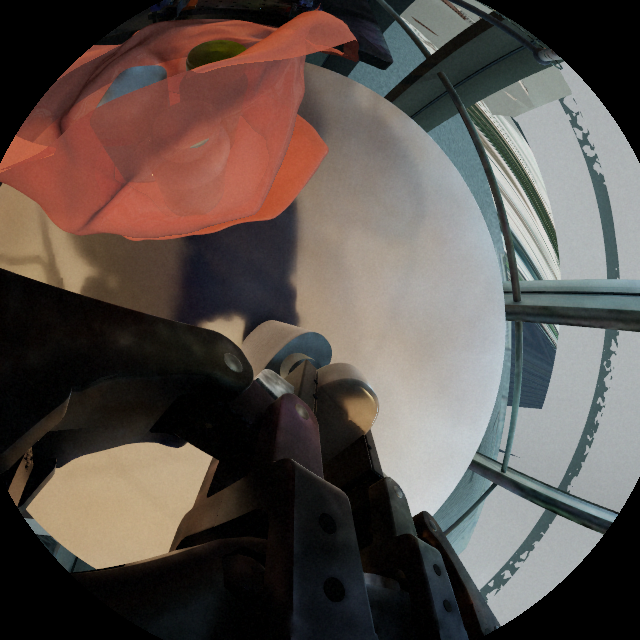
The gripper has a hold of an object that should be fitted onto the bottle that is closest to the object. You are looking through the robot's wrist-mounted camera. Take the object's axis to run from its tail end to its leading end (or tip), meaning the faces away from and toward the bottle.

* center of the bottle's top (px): (306, 377)
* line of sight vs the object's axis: 25.5 degrees
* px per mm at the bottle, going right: 2.0
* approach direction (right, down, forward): [-0.40, -0.07, 0.91]
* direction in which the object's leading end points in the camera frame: [-0.03, -0.09, 1.00]
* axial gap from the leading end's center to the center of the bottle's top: 14 mm
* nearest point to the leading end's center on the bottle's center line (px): (317, 386)
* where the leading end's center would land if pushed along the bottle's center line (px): (308, 395)
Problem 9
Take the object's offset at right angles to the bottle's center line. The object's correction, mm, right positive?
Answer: -1 mm
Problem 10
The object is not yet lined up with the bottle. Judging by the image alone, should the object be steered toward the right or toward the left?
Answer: Toward the left
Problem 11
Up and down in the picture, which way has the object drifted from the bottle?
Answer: Down
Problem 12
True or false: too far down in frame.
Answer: True
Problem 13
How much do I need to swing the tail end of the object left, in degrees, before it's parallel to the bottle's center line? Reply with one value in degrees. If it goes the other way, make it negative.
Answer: -22.0
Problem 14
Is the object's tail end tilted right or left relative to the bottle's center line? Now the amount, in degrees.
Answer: 22.0 degrees left
